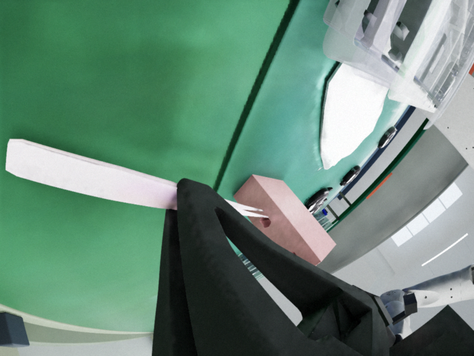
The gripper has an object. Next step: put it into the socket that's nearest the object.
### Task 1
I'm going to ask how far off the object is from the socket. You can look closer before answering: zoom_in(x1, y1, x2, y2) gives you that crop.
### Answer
zoom_in(200, 180, 300, 280)
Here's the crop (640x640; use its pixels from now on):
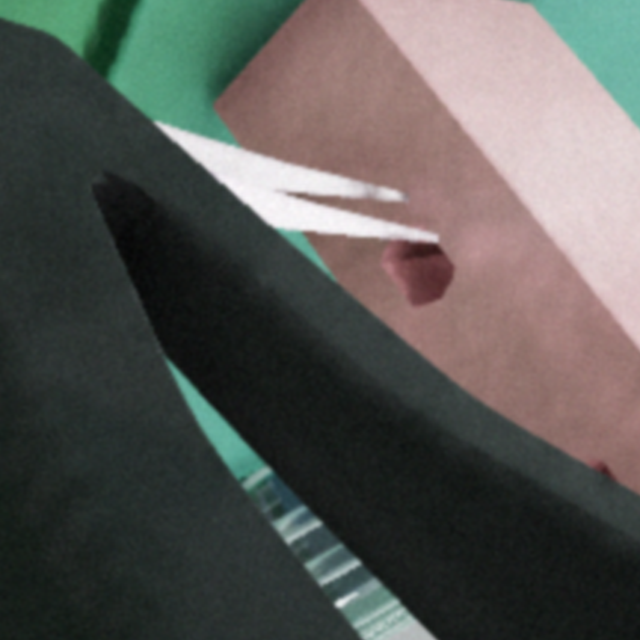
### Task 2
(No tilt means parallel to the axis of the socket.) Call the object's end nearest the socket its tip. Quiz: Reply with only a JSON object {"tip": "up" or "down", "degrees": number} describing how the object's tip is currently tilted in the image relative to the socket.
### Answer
{"tip": "down", "degrees": 7}
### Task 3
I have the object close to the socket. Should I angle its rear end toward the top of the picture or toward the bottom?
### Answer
Bottom
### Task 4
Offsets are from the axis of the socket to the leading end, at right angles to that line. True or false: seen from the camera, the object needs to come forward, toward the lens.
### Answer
False
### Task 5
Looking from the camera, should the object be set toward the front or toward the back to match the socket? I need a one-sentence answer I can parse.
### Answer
It should be set toward the back.
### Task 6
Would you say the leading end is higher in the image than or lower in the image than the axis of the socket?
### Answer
Higher
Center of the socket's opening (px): (417, 265)
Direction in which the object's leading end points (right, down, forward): [0.59, 0.22, 0.78]
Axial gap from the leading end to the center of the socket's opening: 0.0010 m
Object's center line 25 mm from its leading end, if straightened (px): (266, 233)
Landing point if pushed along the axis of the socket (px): (425, 217)
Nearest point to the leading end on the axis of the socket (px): (412, 266)
